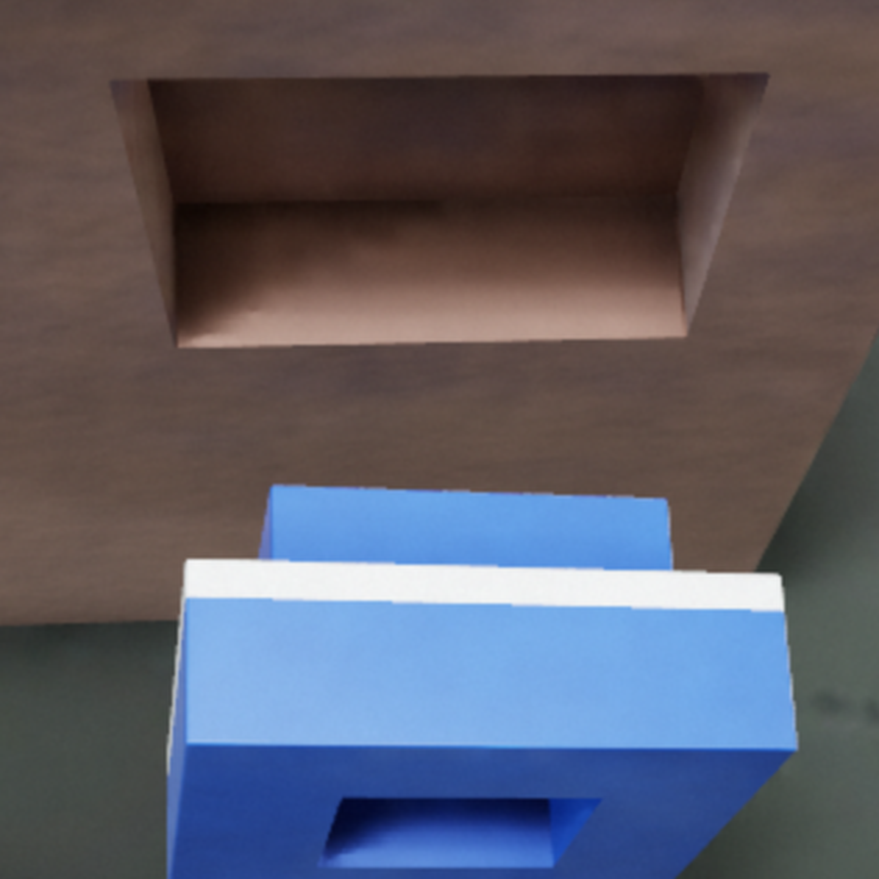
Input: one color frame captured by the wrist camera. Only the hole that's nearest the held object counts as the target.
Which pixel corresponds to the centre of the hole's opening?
(437, 226)
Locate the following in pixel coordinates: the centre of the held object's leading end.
(443, 568)
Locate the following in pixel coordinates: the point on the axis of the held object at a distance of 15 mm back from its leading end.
(450, 739)
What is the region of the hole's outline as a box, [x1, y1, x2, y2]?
[108, 73, 770, 347]
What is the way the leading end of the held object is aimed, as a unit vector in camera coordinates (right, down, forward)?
[-0.06, -0.94, 0.35]
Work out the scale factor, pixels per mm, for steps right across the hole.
12.9
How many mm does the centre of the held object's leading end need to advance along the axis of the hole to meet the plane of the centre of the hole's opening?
22 mm
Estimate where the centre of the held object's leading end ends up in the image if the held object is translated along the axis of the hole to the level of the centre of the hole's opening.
(433, 324)
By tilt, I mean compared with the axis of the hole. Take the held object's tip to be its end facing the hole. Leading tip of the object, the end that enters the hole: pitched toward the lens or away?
Away
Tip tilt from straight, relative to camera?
5° away from the camera.
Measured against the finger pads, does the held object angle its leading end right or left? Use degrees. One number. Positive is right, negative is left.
0
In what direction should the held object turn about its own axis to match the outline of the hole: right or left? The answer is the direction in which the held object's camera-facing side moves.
Left
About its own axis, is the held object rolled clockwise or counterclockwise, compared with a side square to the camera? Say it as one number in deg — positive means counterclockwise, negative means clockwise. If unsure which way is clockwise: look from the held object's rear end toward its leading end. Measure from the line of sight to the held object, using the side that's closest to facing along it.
-9
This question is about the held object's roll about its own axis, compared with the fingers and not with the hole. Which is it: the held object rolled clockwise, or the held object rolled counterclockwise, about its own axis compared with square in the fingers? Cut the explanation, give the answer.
Clockwise
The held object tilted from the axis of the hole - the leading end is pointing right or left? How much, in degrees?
0 degrees
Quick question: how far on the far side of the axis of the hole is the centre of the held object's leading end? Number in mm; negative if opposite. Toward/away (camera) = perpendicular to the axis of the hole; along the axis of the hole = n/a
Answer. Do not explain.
+19
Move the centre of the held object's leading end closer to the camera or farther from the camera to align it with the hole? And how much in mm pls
19 mm closer
